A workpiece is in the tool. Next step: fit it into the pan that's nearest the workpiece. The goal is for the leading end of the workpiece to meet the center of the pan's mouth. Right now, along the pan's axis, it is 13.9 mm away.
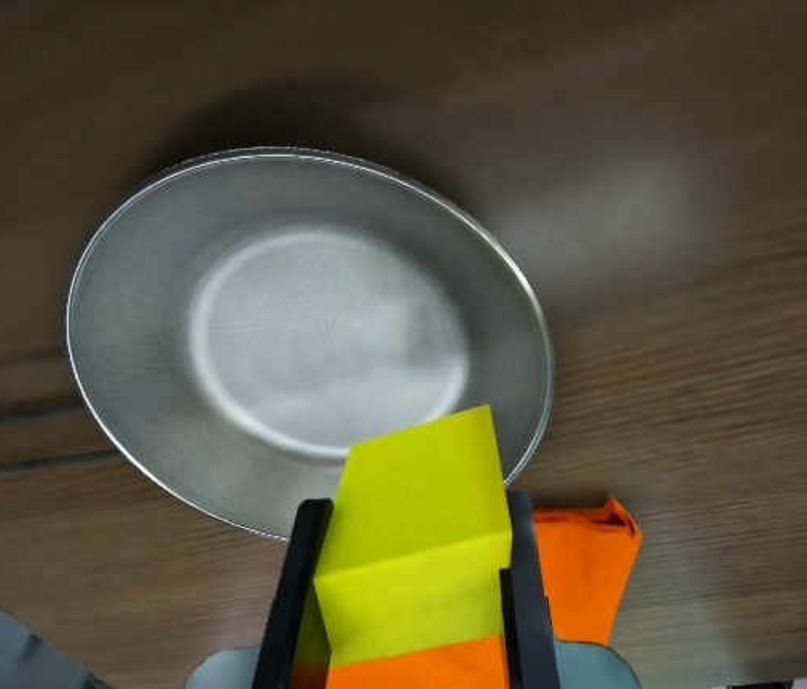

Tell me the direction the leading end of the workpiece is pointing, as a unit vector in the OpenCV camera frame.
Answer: [0.03, -0.42, 0.90]

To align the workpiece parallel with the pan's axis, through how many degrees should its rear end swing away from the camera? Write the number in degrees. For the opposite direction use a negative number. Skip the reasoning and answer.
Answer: 6

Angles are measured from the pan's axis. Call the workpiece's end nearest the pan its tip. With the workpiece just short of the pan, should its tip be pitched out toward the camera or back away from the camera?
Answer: Out toward the camera

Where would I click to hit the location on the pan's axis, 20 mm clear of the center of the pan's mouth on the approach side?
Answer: (300, 453)

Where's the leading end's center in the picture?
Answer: (419, 466)

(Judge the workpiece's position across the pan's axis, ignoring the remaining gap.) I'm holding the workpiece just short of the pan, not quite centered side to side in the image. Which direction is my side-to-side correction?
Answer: Leftward.

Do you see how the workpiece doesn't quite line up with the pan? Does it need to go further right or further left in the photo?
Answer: It needs to go further left.

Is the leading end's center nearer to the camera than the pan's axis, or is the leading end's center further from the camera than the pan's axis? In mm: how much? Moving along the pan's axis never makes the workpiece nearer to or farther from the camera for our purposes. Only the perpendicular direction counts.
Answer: further, 4.6 mm

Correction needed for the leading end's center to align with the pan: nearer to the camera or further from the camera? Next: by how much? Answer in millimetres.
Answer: nearer, 4.6 mm

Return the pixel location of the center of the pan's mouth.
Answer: (317, 402)

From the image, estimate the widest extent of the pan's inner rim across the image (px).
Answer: 478 px

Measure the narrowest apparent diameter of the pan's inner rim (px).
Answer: 367 px

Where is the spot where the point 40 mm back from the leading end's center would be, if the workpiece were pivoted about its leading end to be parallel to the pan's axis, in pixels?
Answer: (415, 621)

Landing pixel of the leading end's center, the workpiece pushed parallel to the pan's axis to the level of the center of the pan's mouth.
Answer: (420, 430)

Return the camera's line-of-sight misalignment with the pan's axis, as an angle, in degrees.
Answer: 41°

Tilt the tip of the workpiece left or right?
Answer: Left

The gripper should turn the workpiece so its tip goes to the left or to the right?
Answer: So the tip goes to the left.
